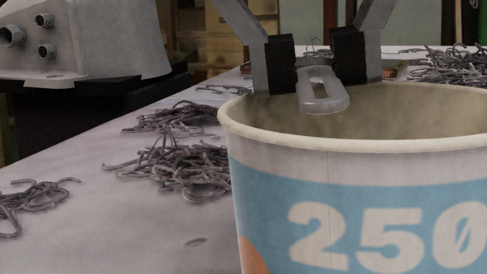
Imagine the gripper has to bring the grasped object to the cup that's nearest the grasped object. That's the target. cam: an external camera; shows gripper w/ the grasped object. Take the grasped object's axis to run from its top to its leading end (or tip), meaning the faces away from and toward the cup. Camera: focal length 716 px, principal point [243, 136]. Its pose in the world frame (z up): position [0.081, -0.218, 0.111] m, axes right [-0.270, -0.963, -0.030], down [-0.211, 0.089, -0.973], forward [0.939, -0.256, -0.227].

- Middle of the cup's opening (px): [374, 105]
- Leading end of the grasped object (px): [319, 92]
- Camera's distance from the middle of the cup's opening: 22.2 cm
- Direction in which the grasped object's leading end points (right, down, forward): [0.12, 0.96, 0.25]
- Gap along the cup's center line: 2.9 mm
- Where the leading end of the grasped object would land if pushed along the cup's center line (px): [319, 102]
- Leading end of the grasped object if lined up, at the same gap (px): [374, 95]

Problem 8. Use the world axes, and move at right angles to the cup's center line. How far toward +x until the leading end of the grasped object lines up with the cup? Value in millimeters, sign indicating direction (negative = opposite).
-11.4

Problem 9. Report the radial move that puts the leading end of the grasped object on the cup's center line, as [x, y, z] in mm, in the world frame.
[-11.4, -13.5, 0.0]

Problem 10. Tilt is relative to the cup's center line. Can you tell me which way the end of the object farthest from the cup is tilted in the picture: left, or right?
Left

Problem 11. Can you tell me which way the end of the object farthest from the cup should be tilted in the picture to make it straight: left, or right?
Right

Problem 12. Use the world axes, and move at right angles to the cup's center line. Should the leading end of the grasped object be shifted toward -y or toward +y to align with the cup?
-y

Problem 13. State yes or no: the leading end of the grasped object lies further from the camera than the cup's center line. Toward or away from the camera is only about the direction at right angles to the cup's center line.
Yes

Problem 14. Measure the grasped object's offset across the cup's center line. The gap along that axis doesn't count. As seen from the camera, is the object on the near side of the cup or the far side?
far

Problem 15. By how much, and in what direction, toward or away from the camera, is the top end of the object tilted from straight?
2° toward the camera

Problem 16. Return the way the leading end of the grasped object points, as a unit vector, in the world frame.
[0.00, -0.10, -1.00]

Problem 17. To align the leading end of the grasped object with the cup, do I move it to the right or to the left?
Right

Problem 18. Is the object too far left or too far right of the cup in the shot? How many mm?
Left, 16.9 mm

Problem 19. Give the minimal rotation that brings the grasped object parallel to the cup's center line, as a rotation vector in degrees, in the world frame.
[6, 0, 0]
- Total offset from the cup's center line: 17.6 mm
